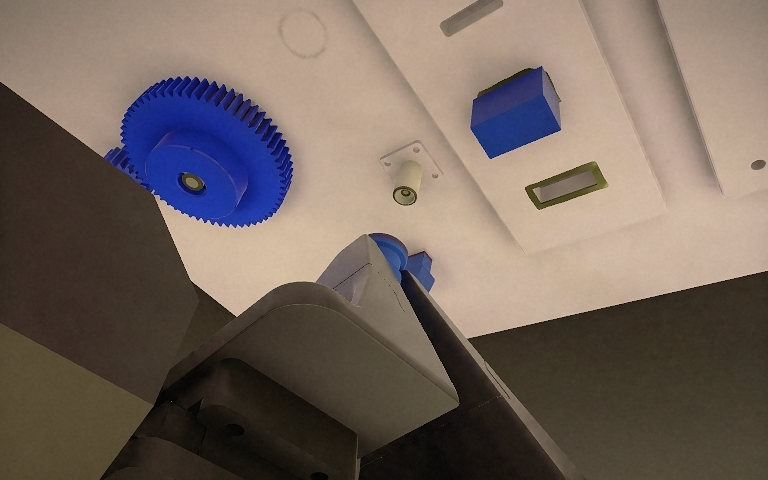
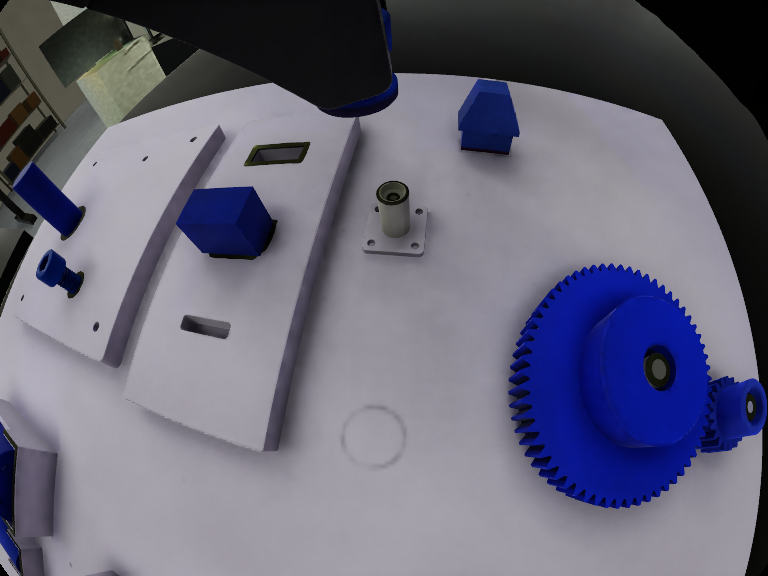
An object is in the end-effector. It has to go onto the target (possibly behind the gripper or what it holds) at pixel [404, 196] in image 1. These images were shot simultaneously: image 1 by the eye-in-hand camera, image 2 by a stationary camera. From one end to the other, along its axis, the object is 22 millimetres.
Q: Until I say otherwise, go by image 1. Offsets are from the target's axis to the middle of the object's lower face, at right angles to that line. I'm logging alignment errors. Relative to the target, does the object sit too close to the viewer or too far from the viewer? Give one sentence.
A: It sits too close to the viewer.
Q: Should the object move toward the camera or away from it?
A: away
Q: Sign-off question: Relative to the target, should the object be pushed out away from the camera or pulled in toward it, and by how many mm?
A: Out away from the camera, 7.0 mm
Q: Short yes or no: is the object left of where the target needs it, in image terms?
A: Yes
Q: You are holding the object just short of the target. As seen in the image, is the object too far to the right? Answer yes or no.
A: No
